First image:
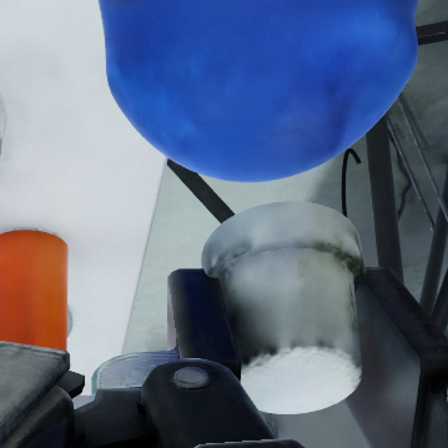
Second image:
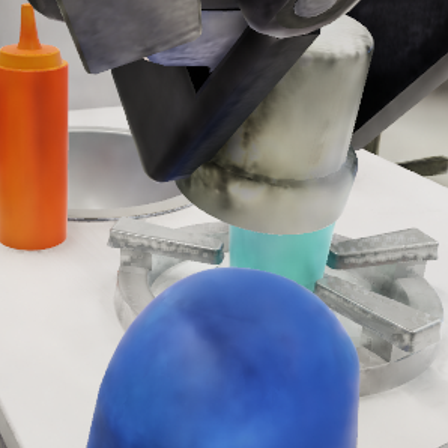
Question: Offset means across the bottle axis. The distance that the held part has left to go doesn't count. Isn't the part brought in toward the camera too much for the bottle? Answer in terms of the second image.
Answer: Yes

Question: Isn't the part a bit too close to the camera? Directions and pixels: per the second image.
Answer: Yes

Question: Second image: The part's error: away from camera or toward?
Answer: Toward the camera.

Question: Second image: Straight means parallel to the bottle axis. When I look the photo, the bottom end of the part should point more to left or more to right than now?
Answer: right

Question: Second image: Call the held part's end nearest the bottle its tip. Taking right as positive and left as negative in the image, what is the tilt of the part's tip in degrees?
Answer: -8°

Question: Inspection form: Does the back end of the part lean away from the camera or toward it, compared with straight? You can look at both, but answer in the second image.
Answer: The back end leans 11° toward the camera.

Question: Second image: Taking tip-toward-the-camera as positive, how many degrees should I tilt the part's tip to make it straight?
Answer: 11 degrees

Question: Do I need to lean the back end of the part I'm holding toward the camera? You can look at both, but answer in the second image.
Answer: No.

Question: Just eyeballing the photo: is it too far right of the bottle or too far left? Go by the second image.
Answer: It's too far right.
